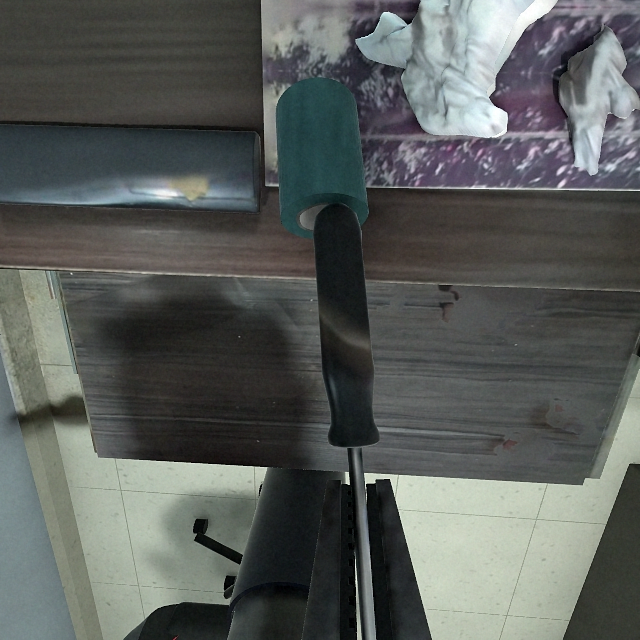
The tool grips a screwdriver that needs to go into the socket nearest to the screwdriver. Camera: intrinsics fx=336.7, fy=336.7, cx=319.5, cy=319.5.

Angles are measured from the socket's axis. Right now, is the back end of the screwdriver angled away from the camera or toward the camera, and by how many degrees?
Away from the camera, 2.1 degrees
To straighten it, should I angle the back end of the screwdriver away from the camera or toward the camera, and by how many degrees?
Toward the camera, 2.1 degrees
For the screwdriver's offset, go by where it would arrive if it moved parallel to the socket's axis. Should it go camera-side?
No.
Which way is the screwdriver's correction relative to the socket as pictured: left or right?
Left
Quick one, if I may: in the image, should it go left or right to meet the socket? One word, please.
left
